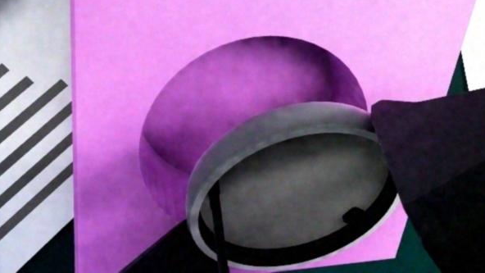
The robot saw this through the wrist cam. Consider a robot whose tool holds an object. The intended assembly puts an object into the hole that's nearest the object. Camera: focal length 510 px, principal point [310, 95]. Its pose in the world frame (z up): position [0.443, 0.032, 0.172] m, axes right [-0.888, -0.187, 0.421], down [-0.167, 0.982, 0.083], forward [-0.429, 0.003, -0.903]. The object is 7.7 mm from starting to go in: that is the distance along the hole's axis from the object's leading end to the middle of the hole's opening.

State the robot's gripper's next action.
Swing the object's rear end 7° to the right and 12° toward the viewer, pivoting on its leading end. Shift the object 3.6 mm to the left and 5.6 mm toward the viewer. Then push it straight in.
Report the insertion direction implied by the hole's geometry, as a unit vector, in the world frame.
[0.00, -0.37, -0.93]
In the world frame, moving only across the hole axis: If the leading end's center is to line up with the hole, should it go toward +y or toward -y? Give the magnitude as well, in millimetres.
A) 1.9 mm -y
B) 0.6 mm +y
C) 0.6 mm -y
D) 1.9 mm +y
A
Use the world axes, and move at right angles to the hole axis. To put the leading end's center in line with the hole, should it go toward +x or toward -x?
+x
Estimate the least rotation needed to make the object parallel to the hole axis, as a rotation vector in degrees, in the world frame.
[14, 2, -1]
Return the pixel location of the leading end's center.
[293, 175]
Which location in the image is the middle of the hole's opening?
[261, 145]
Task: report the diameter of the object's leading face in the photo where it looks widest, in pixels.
207 px
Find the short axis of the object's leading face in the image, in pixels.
129 px
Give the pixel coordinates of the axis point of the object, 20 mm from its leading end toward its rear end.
[317, 252]
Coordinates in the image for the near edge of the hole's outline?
[213, 48]
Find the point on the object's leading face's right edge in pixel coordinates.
[388, 138]
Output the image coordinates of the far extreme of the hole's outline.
[299, 221]
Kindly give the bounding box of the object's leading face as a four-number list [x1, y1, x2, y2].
[188, 97, 389, 237]
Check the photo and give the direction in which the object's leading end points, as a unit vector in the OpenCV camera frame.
[-0.26, -0.64, 0.72]
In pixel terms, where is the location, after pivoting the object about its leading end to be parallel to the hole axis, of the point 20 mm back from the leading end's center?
[323, 235]
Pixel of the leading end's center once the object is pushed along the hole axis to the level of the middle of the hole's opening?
[283, 156]
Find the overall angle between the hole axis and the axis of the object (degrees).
14°
